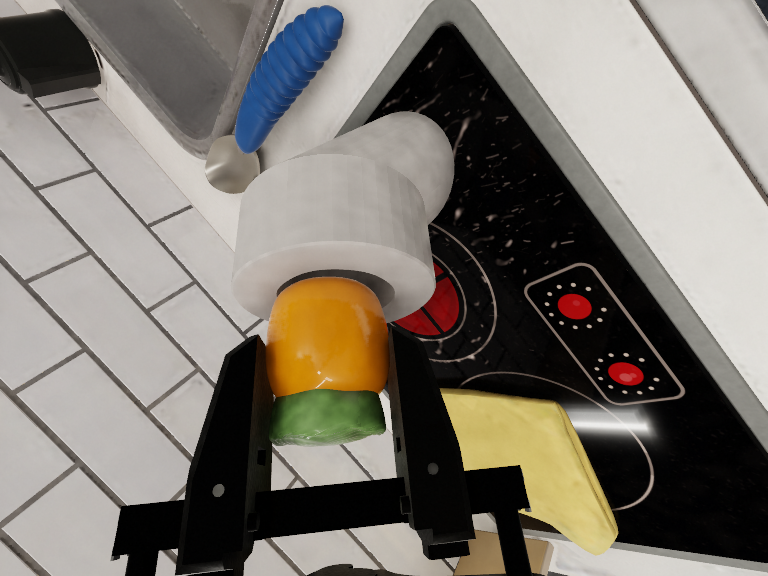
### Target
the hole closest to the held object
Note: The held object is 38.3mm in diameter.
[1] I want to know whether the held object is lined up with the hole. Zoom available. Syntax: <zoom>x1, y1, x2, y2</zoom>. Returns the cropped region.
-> <zoom>100, 200, 440, 540</zoom>
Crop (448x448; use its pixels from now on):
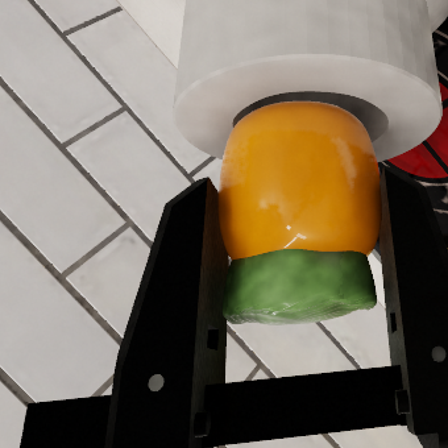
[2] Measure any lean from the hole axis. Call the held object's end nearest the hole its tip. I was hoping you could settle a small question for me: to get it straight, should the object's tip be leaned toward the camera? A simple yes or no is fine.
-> No
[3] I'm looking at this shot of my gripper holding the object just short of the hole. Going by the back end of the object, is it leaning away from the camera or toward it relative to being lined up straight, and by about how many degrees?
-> Away from the camera, 2°
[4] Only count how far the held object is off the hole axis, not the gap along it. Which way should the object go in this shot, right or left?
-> It should go right.
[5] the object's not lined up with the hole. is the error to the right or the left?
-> to the left
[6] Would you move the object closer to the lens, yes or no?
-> No
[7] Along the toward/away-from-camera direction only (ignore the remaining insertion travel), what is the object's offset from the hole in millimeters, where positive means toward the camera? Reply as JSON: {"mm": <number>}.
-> {"mm": 4.2}
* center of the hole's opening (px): (312, 127)
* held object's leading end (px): (301, 122)
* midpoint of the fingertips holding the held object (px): (301, 189)
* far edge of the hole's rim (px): (311, 156)
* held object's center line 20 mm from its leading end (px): (301, 198)
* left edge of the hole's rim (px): (233, 129)
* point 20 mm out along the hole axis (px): (313, 200)
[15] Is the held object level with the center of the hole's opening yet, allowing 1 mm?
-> yes
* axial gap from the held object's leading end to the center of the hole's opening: 0.4 mm
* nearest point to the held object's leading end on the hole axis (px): (312, 129)
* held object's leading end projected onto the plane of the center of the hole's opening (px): (301, 121)
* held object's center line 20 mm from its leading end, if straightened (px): (301, 197)
